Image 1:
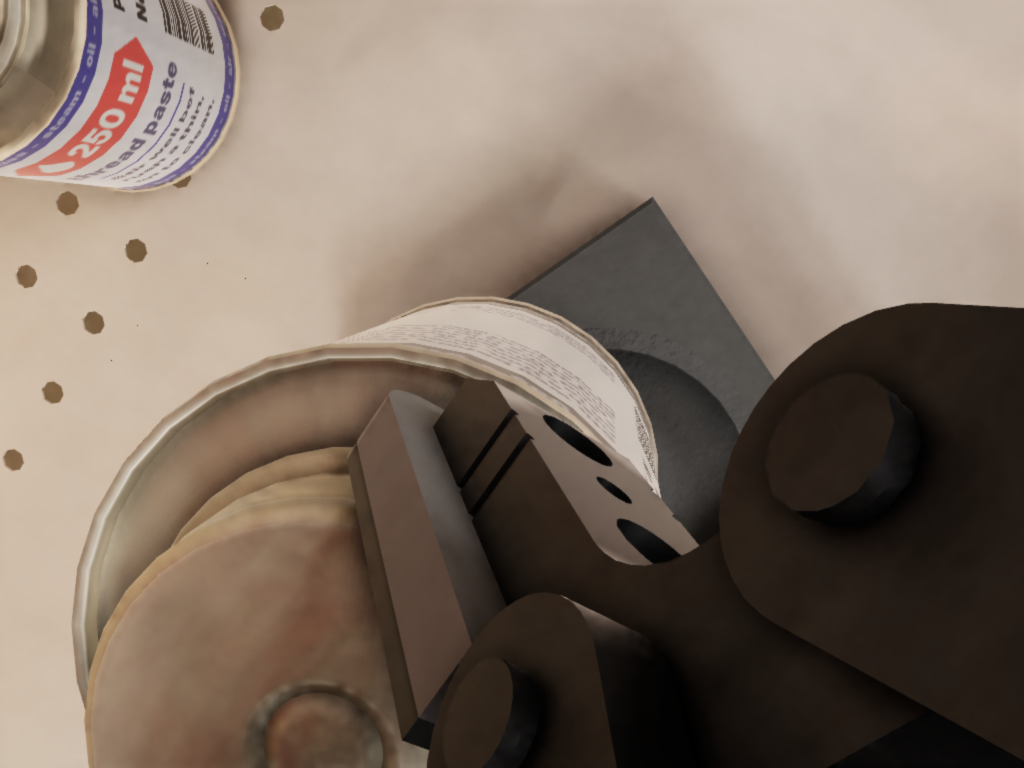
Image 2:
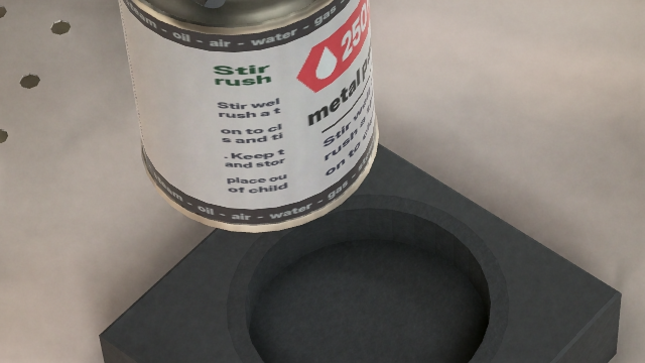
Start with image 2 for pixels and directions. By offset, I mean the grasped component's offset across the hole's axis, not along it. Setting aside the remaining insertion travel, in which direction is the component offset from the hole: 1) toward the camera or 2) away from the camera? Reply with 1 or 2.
2

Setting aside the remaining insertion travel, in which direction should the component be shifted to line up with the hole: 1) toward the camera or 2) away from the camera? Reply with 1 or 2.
1

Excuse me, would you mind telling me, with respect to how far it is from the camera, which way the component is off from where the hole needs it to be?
Too far from the camera

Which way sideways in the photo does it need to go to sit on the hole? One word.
right

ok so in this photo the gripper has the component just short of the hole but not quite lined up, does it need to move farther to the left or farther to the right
farther to the right
